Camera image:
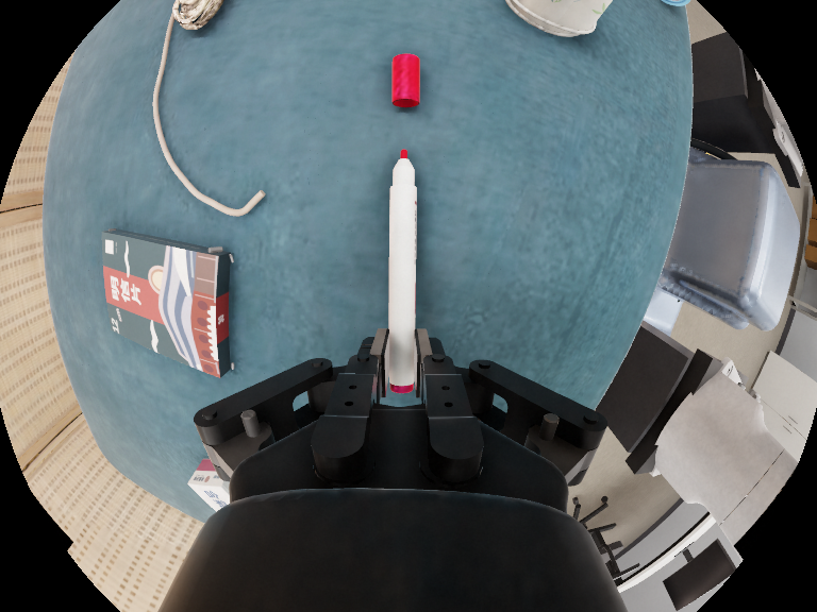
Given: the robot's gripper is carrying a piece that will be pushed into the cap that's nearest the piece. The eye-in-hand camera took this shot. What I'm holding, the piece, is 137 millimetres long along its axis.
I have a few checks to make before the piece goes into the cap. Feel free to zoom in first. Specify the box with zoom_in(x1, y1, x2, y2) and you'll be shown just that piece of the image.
zoom_in(350, 80, 490, 220)
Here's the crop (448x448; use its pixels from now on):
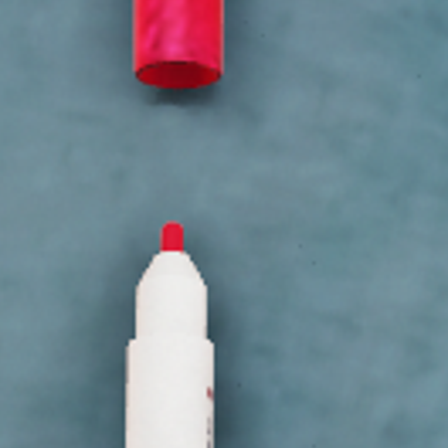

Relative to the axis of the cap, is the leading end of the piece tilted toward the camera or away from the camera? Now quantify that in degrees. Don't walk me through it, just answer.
away, 16°

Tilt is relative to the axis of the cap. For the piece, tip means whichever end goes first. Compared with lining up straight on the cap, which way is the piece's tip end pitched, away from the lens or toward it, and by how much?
Away from the lens, 16°
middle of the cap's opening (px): [178, 75]
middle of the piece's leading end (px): [172, 223]
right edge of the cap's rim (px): [217, 76]
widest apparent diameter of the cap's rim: 76 px
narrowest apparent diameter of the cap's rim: 24 px
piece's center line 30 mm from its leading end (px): [170, 378]

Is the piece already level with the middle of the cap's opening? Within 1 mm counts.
no
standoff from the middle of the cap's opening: 28.6 mm
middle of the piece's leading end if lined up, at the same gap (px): [178, 221]
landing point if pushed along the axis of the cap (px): [173, 79]
